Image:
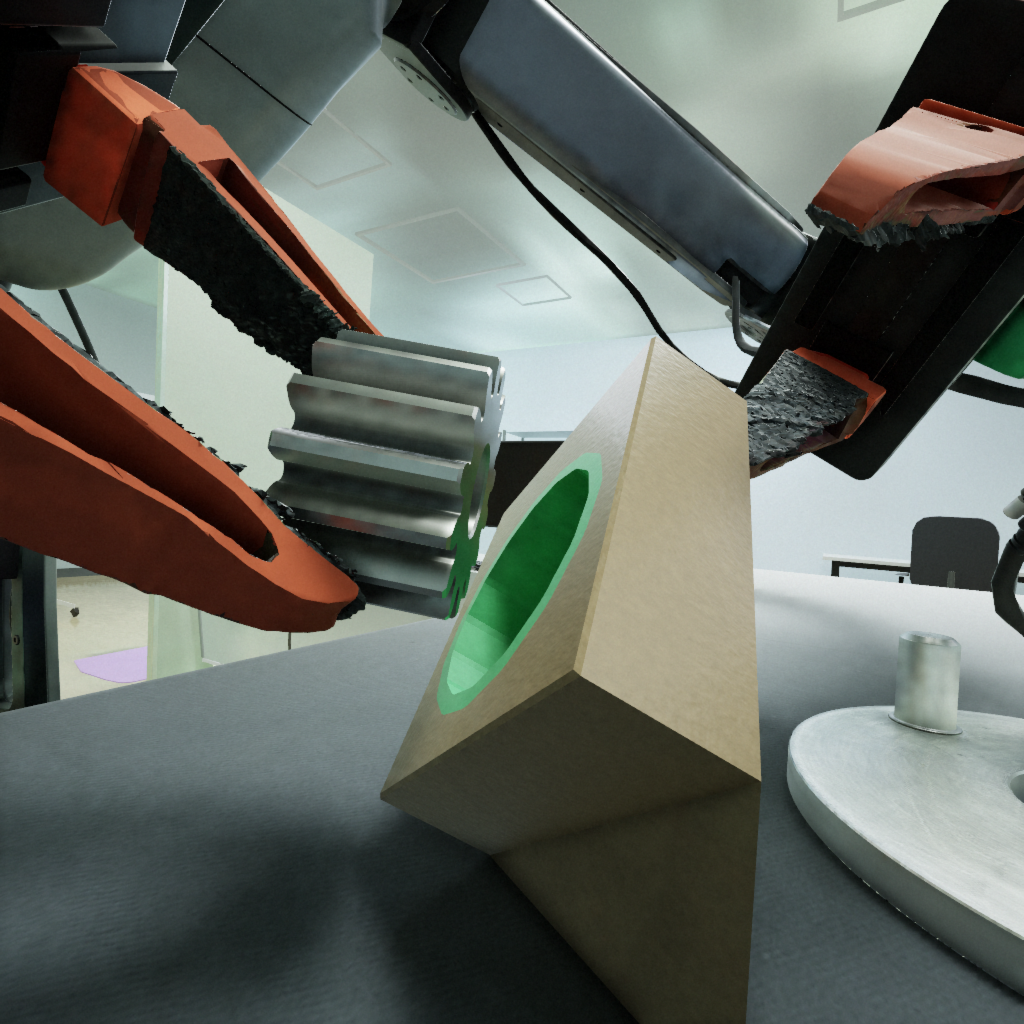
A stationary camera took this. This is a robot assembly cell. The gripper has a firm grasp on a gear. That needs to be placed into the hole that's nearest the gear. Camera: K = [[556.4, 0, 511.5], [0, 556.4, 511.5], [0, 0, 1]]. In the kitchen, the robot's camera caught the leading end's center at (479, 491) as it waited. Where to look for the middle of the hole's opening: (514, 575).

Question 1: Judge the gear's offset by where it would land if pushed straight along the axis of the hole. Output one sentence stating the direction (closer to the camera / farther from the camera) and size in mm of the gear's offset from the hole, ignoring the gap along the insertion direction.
The gear is 5 mm closer to the camera.
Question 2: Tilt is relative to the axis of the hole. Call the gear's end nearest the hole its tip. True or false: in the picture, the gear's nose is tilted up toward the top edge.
True
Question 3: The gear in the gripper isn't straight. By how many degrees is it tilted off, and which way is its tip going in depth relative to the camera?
13.5°, tip toward the camera
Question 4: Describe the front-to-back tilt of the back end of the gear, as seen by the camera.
Leaning away from the camera
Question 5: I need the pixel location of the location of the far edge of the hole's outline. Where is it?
(497, 559)
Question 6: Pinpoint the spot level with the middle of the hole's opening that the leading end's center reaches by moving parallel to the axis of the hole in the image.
(547, 533)
